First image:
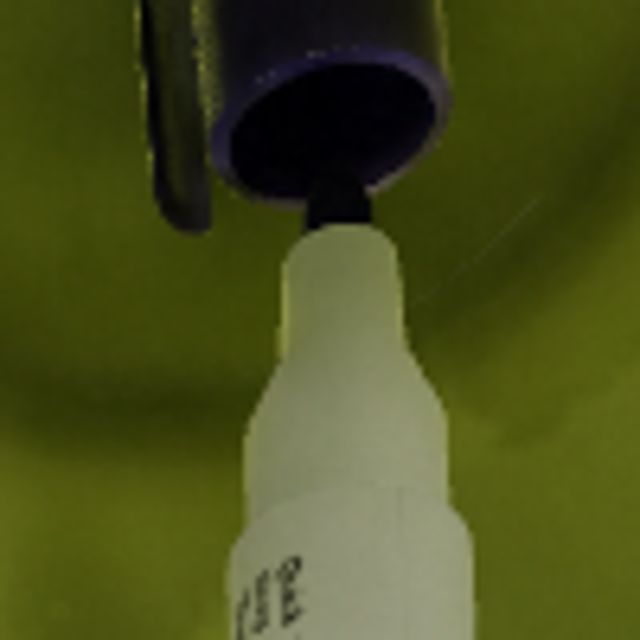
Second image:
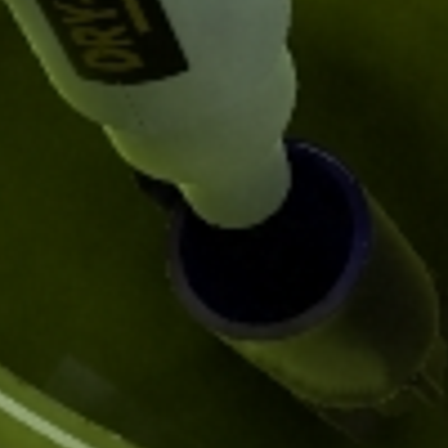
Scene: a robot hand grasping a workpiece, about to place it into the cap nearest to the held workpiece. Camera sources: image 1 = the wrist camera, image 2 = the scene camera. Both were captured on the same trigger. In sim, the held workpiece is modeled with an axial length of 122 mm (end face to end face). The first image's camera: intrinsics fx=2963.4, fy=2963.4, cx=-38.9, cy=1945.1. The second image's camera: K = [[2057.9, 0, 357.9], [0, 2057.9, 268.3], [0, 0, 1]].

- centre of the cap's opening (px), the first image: [331, 134]
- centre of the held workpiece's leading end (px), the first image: [336, 163]
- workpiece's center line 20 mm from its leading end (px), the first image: [345, 442]
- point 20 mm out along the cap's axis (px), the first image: [368, 436]
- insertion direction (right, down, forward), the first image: [-0.11, -0.99, 0.05]
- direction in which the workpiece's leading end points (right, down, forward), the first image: [0.00, -0.98, 0.18]
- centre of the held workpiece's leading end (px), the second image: [260, 227]
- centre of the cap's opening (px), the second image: [265, 236]
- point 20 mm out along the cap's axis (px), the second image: [169, 143]
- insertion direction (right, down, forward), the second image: [0.26, 0.28, 0.92]
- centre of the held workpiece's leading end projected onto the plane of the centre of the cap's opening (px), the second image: [268, 236]
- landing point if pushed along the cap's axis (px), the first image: [332, 131]
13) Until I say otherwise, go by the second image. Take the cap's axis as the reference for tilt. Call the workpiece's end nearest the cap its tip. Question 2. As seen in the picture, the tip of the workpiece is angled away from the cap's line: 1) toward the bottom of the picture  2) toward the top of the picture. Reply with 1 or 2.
1
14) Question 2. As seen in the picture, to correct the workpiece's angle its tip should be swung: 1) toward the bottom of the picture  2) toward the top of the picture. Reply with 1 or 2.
2
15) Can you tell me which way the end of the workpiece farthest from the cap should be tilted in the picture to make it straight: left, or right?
Left
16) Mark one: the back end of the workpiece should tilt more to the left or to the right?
left
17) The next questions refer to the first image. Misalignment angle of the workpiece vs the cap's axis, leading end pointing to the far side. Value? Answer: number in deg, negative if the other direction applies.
9
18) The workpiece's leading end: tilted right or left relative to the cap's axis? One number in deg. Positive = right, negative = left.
5
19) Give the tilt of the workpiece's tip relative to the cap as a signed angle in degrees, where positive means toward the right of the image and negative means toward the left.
+5°
